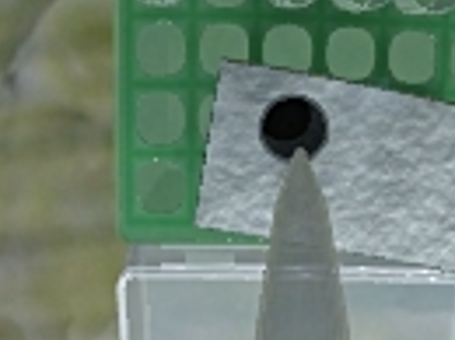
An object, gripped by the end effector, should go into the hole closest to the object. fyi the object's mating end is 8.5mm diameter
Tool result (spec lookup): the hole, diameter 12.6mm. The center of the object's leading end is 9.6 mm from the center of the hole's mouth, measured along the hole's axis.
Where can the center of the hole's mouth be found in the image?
(293, 128)
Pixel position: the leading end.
(300, 152)
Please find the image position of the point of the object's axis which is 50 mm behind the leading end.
(301, 240)
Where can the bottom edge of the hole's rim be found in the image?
(293, 159)
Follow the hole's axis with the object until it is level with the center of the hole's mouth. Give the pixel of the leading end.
(297, 147)
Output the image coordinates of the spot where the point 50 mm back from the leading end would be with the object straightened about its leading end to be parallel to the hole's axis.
(322, 191)
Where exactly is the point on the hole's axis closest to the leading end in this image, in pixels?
(296, 132)
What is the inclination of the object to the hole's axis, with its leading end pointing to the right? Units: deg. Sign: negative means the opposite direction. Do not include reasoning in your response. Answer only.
3
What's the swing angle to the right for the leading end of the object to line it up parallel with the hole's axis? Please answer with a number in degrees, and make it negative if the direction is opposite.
-3
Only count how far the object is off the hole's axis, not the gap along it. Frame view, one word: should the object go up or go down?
up
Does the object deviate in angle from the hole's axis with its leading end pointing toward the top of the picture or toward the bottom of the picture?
up
